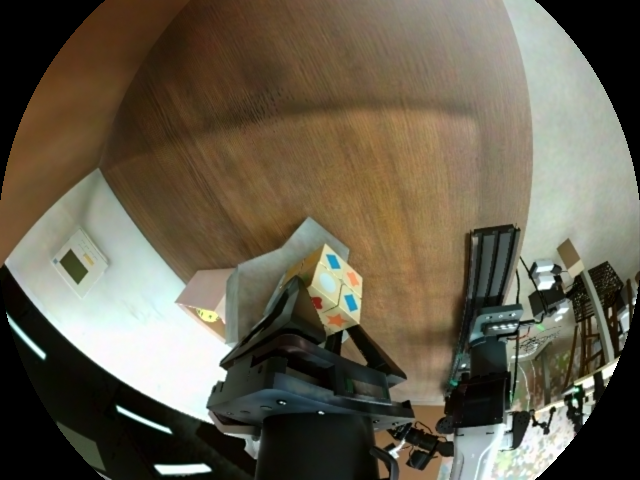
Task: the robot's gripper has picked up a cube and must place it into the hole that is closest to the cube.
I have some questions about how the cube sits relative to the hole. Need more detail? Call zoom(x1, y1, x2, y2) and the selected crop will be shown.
zoom(210, 210, 370, 370)
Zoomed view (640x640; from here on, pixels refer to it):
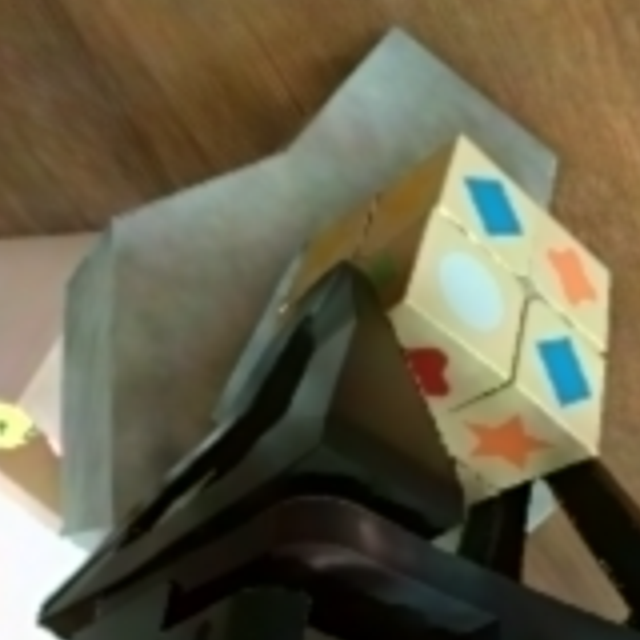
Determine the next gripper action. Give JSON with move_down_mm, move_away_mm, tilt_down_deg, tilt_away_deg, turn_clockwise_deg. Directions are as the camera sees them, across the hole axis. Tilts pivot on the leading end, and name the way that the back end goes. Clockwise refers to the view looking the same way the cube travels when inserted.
{"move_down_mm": 0.1, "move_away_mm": 2.9, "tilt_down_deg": 2, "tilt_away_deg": -12, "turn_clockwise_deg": -1}
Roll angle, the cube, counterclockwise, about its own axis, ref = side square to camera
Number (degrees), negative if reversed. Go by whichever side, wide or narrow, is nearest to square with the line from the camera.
33
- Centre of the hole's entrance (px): (352, 382)
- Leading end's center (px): (360, 378)
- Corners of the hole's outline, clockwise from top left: (306, 235), (469, 350), (402, 532), (209, 417)
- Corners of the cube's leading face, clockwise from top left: (310, 238), (456, 358), (416, 524), (237, 401)
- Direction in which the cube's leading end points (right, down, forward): [-0.69, 0.52, 0.51]
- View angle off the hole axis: 33°
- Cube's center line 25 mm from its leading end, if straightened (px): (423, 349)
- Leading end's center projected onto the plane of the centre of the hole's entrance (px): (342, 386)
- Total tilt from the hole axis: 13°
